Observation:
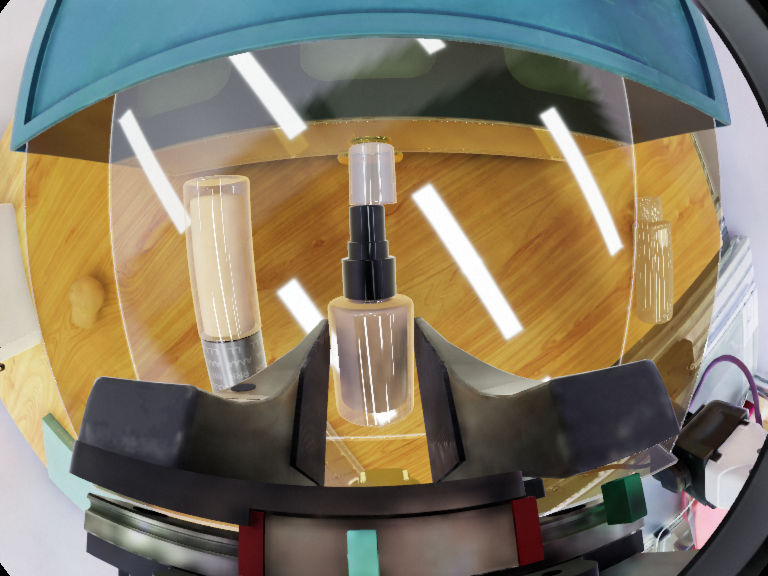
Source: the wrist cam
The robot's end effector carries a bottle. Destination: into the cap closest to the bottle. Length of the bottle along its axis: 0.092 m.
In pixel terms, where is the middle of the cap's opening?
(373, 203)

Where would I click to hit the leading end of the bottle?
(366, 205)

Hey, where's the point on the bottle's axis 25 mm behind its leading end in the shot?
(368, 265)

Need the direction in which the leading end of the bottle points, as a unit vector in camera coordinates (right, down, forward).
[-0.03, -0.98, -0.18]

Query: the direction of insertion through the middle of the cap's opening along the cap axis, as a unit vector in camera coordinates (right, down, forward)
[-0.03, -0.98, -0.20]

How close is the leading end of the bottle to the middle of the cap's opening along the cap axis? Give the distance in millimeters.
1 mm

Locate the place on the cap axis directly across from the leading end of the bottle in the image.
(373, 205)

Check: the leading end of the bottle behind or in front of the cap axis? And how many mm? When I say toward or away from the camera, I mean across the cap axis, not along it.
Unclear from this view: probably between 23 mm in front and 6 mm behind. A closer look or another angle would help.

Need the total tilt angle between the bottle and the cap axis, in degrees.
1
